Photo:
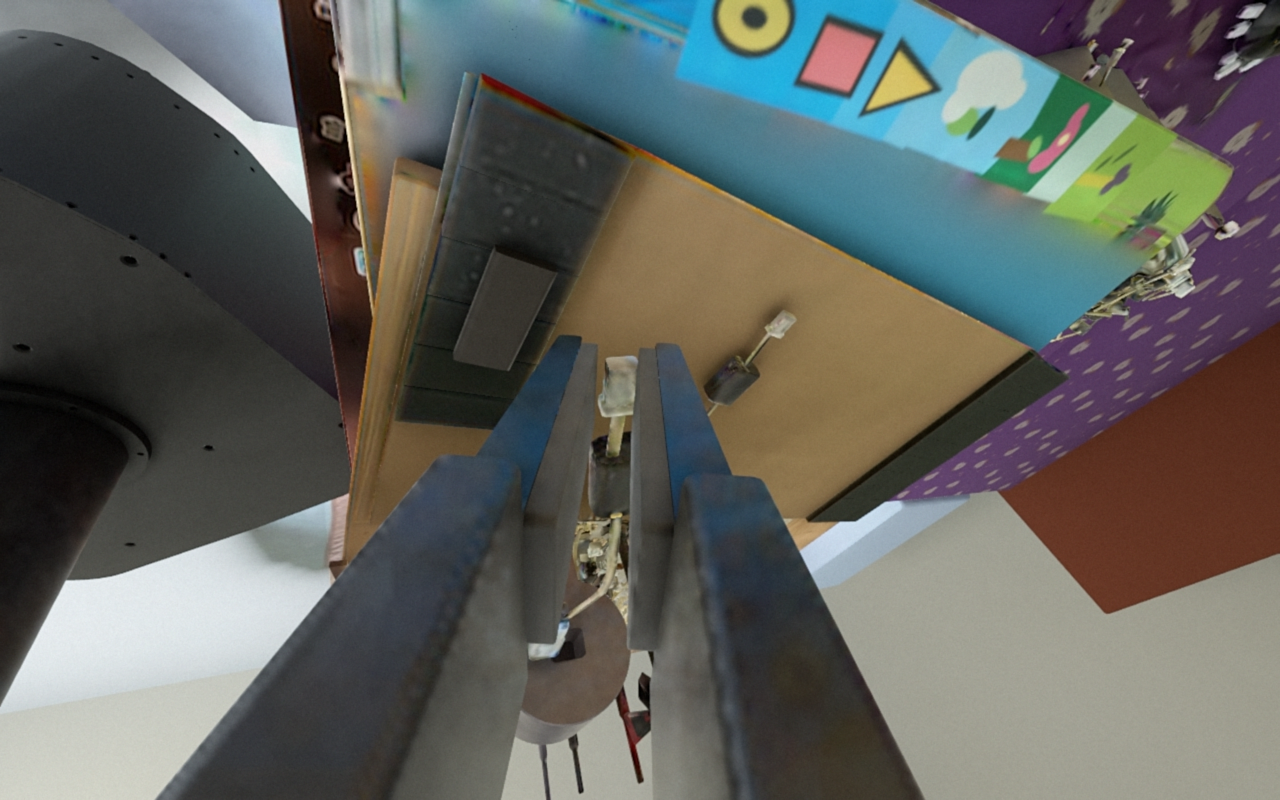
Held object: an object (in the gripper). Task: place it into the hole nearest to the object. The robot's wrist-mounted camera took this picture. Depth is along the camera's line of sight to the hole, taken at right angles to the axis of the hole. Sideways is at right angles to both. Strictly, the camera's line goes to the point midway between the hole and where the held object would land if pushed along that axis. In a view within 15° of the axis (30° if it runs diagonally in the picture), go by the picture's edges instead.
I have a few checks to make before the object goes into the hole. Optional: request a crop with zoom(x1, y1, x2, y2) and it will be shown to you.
zoom(450, 540, 610, 700)
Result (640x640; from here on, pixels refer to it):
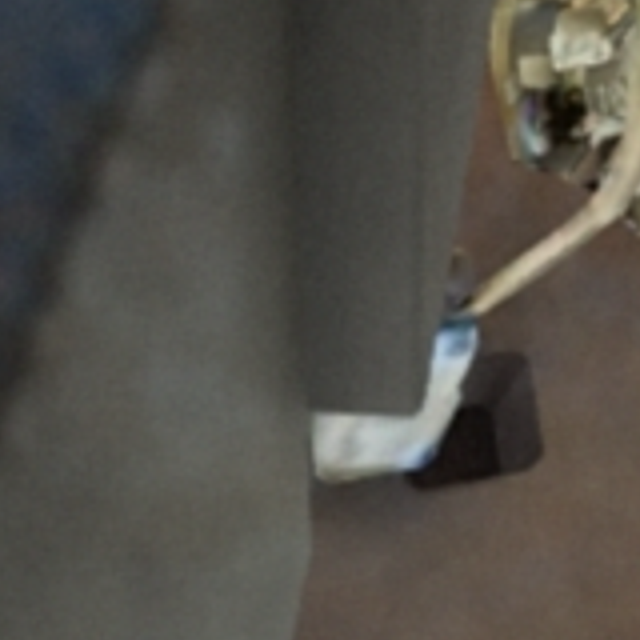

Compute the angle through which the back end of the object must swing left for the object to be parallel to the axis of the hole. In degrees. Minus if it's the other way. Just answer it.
-5

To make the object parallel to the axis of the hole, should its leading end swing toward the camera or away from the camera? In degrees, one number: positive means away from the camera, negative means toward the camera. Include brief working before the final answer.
Leading end at (370, 428)
50 mm back along its center line: (452, 177)
If it were straight, that would be at (478, 234)
The difference has a component of 33.5 px away from the camera
At about 12.35 px/mm, that's 33.5 / 12.35 = 2.7 mm
Its back end leans asin(2.7 / 50) = 3° that way, so its leading end points toward the camera
Answer: 3

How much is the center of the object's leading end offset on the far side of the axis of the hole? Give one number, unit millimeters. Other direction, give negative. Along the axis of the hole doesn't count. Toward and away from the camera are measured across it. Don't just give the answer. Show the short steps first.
Leading end at (370, 428), hole at (469, 418)
Gap along the axis ≈ 0.6 mm
Pushed straight in, it lands at (369, 430)
Its miss has a component of 67.7 px toward the camera
Scale that way ≈ 10.86 px/mm
Offset = 67.7 / 10.86 = 6.2 mm
Answer: -6.2

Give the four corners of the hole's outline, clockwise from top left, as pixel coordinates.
(392, 369), (528, 347), (546, 468), (405, 495)

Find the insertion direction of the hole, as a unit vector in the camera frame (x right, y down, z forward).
[-0.32, 0.67, 0.67]

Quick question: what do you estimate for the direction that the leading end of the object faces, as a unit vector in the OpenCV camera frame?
[-0.27, 0.74, 0.61]

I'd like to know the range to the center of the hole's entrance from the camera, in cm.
21.0 cm
